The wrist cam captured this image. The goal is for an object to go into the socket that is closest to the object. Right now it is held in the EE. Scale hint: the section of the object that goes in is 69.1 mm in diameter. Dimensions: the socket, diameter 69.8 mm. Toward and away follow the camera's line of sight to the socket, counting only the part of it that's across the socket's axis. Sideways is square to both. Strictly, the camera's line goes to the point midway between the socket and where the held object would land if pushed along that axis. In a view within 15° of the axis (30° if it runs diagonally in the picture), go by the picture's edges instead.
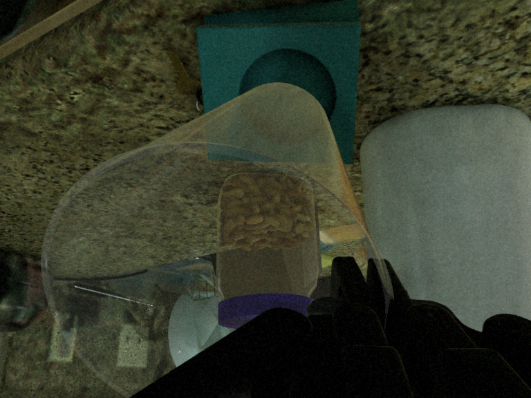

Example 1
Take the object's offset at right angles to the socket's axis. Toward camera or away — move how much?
13.6 mm toward the camera.
